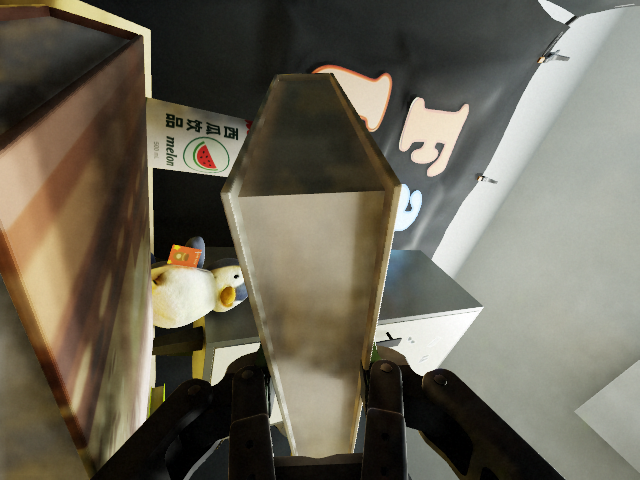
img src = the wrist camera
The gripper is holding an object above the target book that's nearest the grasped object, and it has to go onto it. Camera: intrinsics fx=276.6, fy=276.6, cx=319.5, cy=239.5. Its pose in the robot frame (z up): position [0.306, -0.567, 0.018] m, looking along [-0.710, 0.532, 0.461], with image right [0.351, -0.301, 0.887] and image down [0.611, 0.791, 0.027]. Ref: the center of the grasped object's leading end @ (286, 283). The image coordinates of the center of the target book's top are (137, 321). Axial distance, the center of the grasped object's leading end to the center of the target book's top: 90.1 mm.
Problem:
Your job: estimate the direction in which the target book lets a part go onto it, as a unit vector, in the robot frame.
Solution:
[0.00, 0.00, -1.00]

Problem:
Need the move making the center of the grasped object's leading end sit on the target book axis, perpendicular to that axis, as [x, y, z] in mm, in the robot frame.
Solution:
[7.4, 17.7, 0.0]

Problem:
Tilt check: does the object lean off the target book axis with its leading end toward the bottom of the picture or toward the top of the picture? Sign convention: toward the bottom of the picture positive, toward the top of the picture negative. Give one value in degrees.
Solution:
-1
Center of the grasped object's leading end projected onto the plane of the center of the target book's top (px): (137, 291)
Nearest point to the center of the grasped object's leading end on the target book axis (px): (283, 308)

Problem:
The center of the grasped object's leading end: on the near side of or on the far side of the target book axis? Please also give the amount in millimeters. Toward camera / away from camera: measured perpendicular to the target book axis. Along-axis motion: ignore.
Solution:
Can't tell exactly from this view: probably between 11 mm to the near side and 8 mm to the far side. A closer look or another angle would help.
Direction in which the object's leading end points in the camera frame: [-1.00, 0.05, -0.03]

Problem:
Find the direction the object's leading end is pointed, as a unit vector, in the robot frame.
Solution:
[-0.30, 0.32, -0.90]
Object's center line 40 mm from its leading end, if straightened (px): (334, 281)

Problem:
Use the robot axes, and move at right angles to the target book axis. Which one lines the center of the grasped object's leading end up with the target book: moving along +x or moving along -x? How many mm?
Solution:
+x, 7 mm

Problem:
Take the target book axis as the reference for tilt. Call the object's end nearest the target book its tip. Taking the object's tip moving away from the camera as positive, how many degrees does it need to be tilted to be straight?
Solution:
-26°

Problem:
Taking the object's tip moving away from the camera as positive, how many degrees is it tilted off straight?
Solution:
26°

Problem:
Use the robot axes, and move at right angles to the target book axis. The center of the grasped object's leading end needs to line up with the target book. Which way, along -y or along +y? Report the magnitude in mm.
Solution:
+y, 18 mm
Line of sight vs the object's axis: 85 deg
